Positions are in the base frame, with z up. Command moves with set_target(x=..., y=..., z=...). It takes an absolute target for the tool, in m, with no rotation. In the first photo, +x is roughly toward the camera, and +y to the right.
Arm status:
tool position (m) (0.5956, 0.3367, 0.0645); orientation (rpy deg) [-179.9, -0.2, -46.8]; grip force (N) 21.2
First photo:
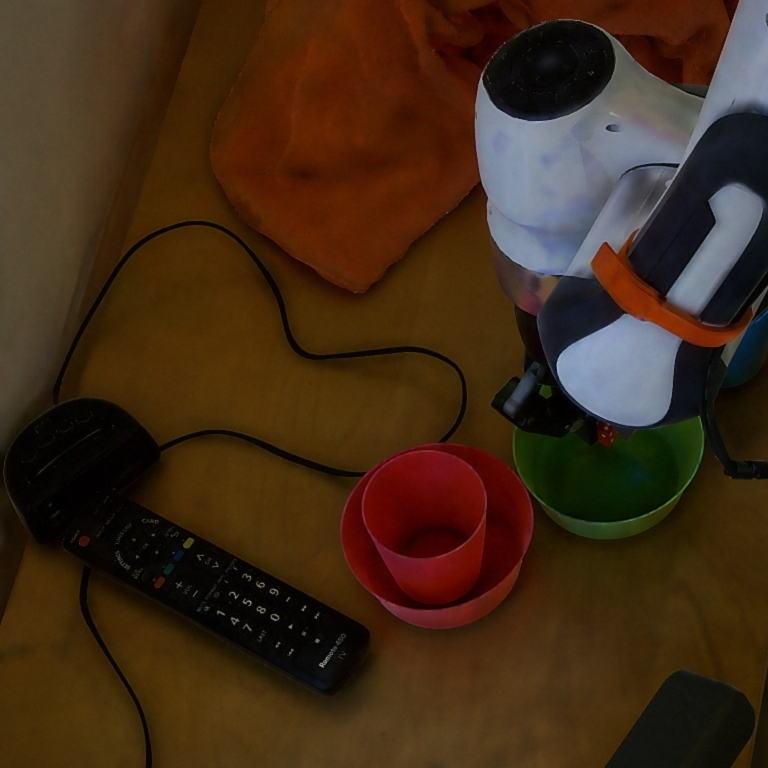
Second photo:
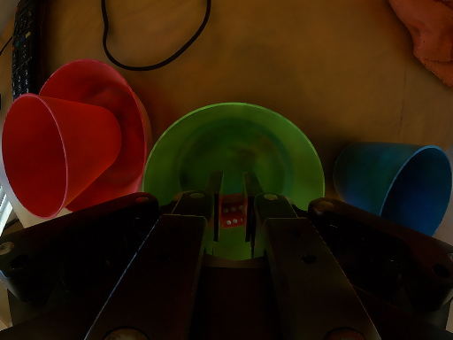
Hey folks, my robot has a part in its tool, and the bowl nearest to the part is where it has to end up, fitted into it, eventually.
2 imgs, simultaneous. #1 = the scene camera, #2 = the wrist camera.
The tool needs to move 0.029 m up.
set_target(x=0.5956, y=0.3367, z=0.0935)
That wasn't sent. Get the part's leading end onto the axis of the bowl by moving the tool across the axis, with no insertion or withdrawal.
set_target(x=0.5969, y=0.3374, z=0.0645)
